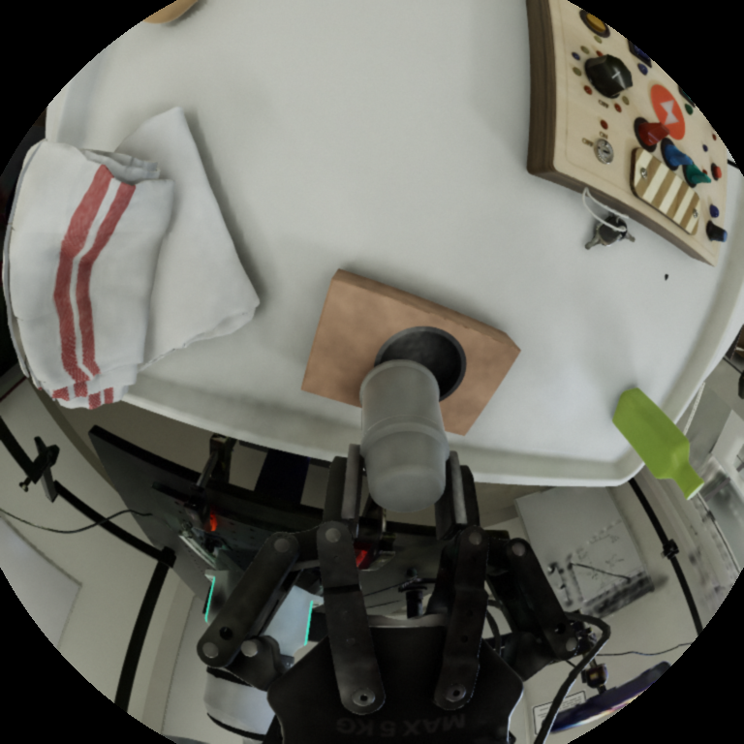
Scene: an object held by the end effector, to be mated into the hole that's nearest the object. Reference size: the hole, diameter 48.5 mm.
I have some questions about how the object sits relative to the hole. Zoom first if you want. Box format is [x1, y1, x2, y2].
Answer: [280, 280, 550, 550]
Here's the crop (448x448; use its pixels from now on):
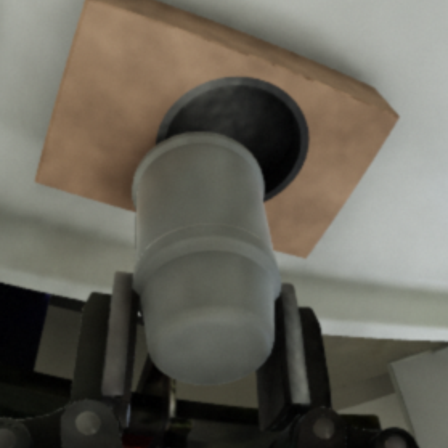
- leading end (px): (198, 189)
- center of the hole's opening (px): (233, 148)
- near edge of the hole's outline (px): (224, 85)
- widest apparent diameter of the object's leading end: 130 px
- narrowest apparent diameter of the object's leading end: 110 px
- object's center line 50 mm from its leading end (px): (207, 292)
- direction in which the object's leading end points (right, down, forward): [0.03, -0.47, 0.88]
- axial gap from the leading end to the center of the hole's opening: 0.009 m
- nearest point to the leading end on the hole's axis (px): (236, 162)
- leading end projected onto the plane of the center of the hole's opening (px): (196, 175)
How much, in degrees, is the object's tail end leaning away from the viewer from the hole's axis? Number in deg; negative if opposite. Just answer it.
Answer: -4
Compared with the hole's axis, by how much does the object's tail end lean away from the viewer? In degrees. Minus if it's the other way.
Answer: -4
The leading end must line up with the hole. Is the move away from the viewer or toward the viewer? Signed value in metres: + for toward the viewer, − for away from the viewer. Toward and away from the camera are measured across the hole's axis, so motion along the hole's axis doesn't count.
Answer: 0.009
